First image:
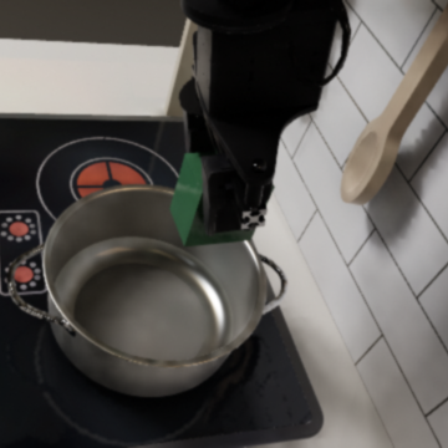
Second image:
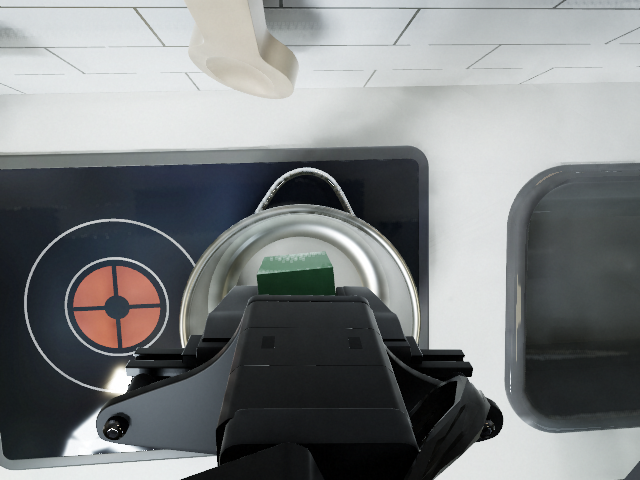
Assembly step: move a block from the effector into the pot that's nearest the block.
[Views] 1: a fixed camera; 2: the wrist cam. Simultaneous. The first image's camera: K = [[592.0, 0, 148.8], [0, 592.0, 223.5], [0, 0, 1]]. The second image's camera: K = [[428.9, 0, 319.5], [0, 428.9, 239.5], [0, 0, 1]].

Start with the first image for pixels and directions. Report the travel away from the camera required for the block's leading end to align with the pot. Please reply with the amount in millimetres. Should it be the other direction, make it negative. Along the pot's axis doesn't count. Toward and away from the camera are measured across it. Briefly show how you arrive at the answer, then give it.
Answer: The first image: leading end at (209, 224), pot at (157, 263)
The second image: leading end at (298, 295), pot at (302, 325)
Let g be the gap along the axis, d the offset away from the first image's camera, and s the offset to the right in the first image
s ≈ 18.8 mm
In the first image it looks 27.3 mm out along the axis: 0.64 g + 0.77 d - 0.04 s = 27.3
In the second image it looks -13.0 mm out along the axis: 0.3 g - 0.52 d - 0.8 s = -13.0
Solving: g = 28.7 mm, d = 12.6 mm
Final answer: -12.6
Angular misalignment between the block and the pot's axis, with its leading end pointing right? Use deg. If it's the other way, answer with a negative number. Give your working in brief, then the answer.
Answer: Leading end at (209, 224)
10 mm back along its center line: (214, 211)
If it were straight, that would be at (215, 211)
The difference has a component of 0.4 px left
At about 2.01 px/mm, that's 0.4 / 2.01 = 0.2 mm
Its rear end leans asin(0.2 / 10) = 1° that way, so its leading end points right
Final answer: 1
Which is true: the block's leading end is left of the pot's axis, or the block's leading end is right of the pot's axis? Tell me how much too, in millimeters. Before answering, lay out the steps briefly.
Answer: Leading end at (209, 224), pot at (157, 263)
Gap along the axis ≈ 28.7 mm
Pushed straight in, it lands at (196, 259)
Its miss has a component of 34.8 px right
Scale that way ≈ 1.85 px/mm
Offset = 34.8 / 1.85 = 18.8 mm
Final answer: right, 18.8 mm
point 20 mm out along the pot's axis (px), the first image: (165, 239)
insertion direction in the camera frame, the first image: [-0.18, 0.66, 0.73]
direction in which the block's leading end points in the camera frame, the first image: [-0.17, 0.67, 0.72]
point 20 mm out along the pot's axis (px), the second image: (304, 339)
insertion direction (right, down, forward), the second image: [-0.08, -0.10, 0.99]
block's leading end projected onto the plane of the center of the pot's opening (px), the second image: (297, 281)
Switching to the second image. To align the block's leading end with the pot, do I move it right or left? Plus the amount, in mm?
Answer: right, 2.6 mm
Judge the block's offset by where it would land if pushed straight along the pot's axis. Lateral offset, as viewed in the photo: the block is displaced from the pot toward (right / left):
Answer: Left
